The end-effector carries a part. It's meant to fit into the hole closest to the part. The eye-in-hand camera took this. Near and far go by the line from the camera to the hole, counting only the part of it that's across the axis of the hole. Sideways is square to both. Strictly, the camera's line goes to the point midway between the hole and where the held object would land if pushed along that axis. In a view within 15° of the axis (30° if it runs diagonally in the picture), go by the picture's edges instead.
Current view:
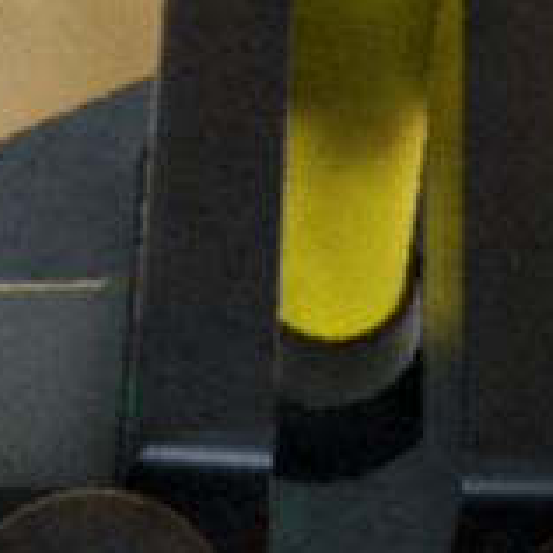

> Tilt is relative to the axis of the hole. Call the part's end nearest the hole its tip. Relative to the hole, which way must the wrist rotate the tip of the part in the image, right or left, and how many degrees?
Right, 13 degrees
